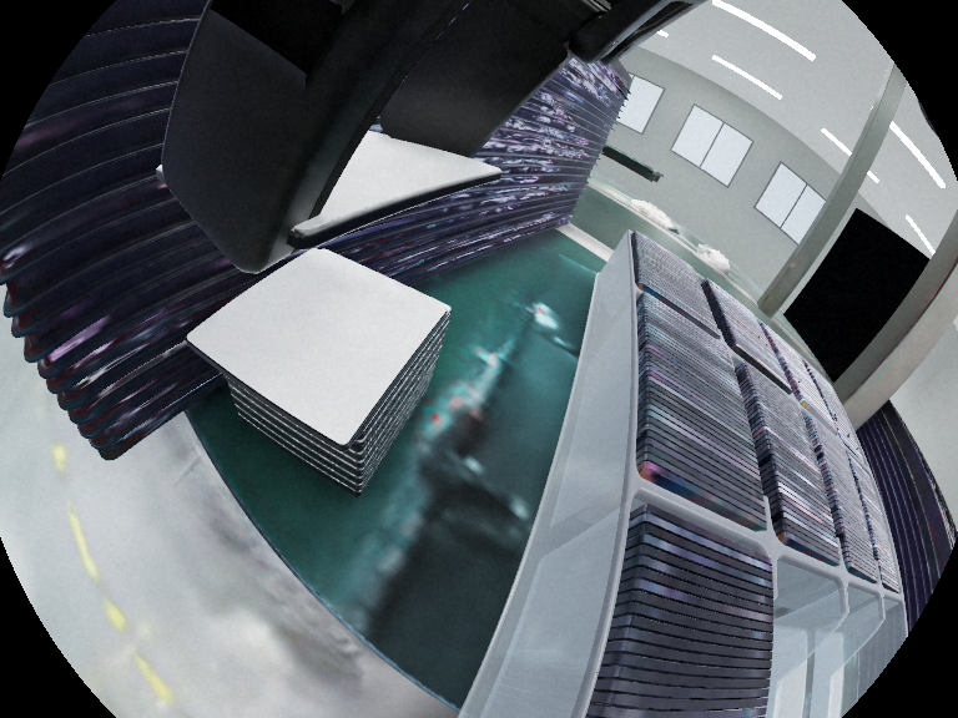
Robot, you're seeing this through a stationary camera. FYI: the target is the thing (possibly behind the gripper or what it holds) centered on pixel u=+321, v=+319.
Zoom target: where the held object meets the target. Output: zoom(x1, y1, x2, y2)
zoom(60, 30, 610, 580)
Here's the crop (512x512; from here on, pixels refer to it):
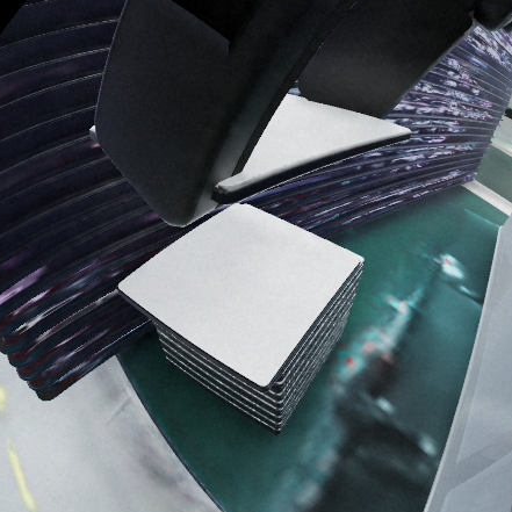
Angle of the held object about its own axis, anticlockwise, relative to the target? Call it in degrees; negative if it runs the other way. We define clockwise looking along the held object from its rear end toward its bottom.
-7.7
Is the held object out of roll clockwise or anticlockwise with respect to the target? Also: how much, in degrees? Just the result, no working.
clockwise, 7.7°
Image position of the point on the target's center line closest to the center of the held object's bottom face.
(256, 126)
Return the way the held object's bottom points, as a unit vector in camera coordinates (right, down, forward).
[-0.25, 0.70, 0.67]
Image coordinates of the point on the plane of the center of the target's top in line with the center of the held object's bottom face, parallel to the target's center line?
(239, 268)
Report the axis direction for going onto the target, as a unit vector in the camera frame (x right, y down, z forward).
[-0.31, 0.68, 0.67]
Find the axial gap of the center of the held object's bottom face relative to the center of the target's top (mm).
35.2 mm
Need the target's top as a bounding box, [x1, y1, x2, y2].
[113, 201, 363, 391]
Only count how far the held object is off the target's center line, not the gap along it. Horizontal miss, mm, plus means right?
-1.0 mm
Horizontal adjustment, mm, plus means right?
1.0 mm
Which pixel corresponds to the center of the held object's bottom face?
(250, 125)
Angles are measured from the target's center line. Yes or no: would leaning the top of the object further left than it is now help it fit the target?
no
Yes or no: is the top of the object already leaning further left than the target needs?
yes
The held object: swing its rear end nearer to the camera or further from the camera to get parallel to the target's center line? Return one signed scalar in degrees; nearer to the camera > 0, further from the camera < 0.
2.0
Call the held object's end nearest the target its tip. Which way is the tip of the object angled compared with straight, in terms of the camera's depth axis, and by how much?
Toward the camera, 2.0°
